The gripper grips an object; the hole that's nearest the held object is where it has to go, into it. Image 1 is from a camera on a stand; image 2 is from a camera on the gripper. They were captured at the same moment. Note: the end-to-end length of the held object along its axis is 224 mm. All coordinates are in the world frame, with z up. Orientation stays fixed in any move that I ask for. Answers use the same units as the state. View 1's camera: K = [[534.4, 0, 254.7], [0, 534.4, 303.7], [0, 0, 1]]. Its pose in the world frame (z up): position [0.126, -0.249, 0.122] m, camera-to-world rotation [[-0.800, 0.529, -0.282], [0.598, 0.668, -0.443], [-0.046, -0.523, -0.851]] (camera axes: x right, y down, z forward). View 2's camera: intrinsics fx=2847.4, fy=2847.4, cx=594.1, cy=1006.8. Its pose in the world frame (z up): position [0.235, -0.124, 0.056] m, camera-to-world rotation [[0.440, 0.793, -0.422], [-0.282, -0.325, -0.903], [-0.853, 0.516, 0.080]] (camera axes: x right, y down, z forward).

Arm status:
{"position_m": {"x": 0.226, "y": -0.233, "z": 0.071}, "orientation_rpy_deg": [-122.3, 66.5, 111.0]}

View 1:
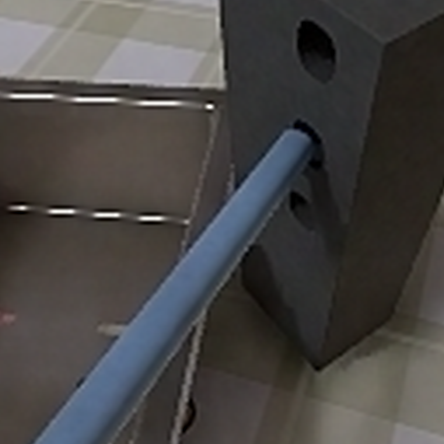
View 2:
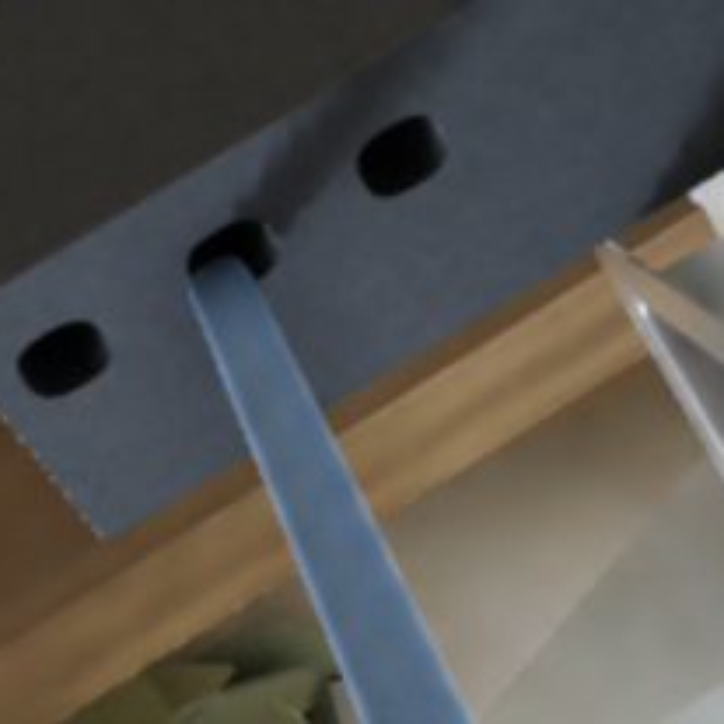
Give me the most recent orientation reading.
[-122.3, 66.5, 111.0]
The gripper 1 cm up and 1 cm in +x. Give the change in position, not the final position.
{"x": 0.010, "y": 0.000, "z": 0.010}
